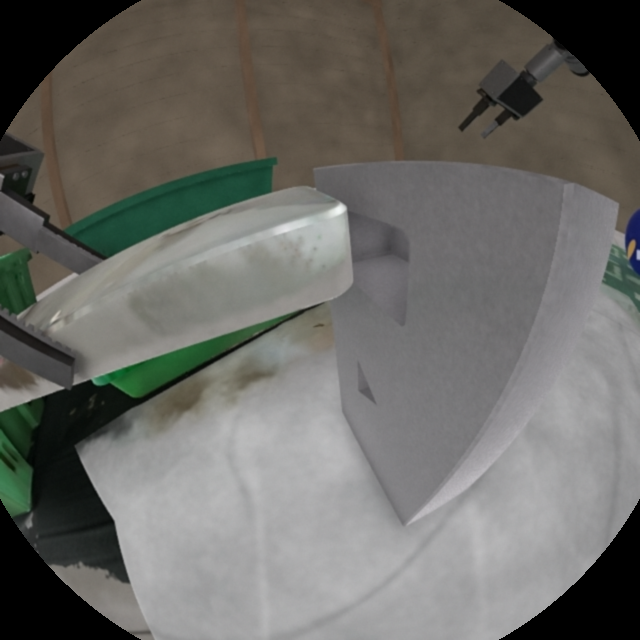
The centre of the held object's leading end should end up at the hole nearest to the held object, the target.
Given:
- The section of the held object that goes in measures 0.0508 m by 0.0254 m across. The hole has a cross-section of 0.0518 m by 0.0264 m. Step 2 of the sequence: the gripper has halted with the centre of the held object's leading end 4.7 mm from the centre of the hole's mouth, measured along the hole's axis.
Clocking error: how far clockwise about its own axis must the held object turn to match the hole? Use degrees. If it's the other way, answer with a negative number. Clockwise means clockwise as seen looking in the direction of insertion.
-6
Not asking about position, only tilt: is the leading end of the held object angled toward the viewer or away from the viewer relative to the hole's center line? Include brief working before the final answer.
If it were straight, the held object would be seen about 71° from end-on
It's seen about 74° from end-on
Its rear end leans 74 - 71 = 3° away from the viewer, so its leading end points toward the viewer
So: Toward
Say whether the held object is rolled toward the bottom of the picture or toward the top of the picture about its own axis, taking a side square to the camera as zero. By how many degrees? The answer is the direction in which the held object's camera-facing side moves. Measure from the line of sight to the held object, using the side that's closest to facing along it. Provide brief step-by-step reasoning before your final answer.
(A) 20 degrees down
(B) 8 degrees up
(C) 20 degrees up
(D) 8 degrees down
Across its leading end, its midline runs from (325, 191) to (334, 259)
Square to the camera, that would run from (321, 191) to (338, 262)
So it's rolled about 20° toward the bottom of the picture
So: A
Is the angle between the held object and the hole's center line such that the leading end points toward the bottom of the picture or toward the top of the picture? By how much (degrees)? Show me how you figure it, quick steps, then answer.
Leading end at (330, 226)
50 mm back along its center line: (189, 268)
If it were straight, that would be at (185, 263)
The difference has a component of 5.1 px toward the bottom of the picture
At about 2.98 px/mm, that's 5.1 / 2.98 = 1.7 mm
Its rear end leans asin(1.7 / 50) = 2° that way, so its leading end points toward the top of the picture
So: Up, 2 degrees
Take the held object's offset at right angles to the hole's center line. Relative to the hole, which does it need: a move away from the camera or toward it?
toward
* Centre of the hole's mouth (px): (359, 253)
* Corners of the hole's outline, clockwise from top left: (327, 204), (409, 231), (404, 329), (334, 265)
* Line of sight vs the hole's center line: 66 degrees
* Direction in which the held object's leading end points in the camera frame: [0.94, -0.30, 0.15]
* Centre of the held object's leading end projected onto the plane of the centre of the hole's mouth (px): (342, 224)
